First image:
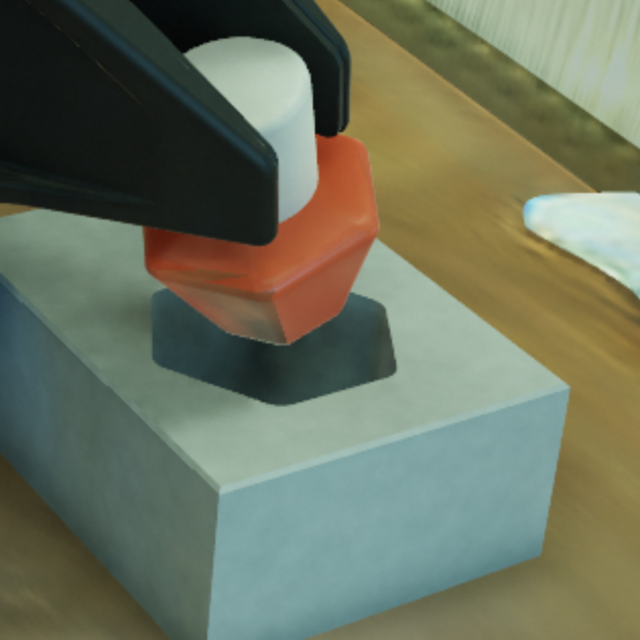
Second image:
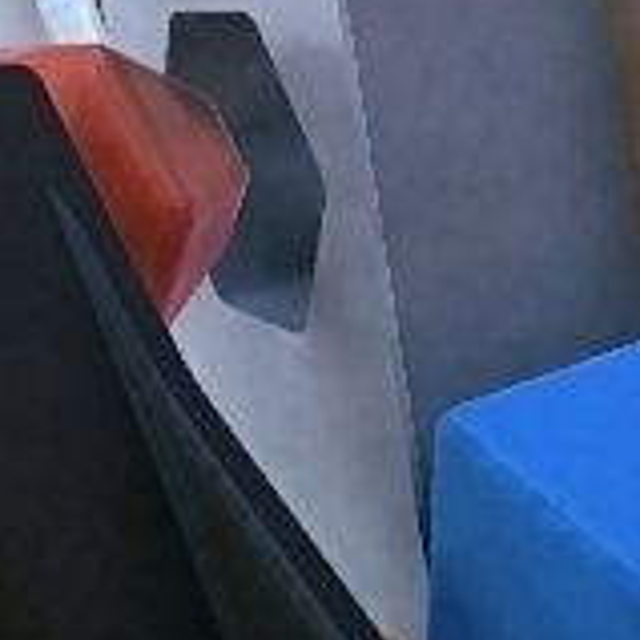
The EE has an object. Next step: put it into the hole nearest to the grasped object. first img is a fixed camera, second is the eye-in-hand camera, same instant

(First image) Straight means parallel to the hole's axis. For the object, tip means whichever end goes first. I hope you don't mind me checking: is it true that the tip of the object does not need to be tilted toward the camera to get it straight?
No
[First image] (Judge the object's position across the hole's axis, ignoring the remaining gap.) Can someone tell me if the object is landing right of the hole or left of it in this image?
It's landing right of it.
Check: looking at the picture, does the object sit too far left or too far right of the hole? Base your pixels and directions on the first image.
Too far right
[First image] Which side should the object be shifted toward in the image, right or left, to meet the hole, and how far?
Left, 1 mm
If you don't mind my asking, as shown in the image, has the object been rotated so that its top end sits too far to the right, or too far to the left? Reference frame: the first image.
Its top end sits 14° too far to the left.
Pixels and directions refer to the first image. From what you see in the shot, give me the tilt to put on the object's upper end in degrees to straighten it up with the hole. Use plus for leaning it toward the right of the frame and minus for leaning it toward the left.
14°
